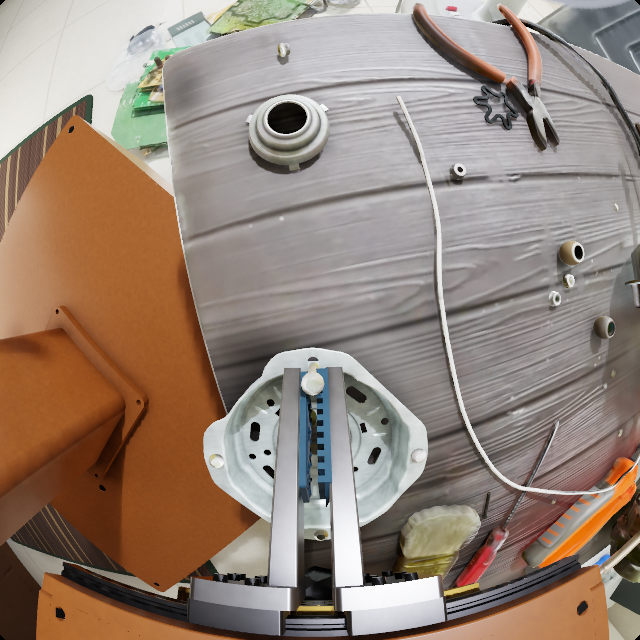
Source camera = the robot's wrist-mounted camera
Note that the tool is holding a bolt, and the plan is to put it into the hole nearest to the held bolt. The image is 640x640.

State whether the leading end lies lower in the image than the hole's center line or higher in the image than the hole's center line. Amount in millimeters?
2 mm lower
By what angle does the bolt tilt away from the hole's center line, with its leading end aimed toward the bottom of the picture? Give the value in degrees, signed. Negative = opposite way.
1
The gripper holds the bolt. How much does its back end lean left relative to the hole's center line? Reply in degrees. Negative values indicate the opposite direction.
1
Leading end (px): [314, 366]
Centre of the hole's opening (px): [313, 362]
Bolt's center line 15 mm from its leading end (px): [313, 376]
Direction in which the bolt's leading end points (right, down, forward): [0.00, -0.08, 1.00]
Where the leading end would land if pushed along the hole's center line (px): [314, 366]
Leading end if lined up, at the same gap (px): [313, 362]
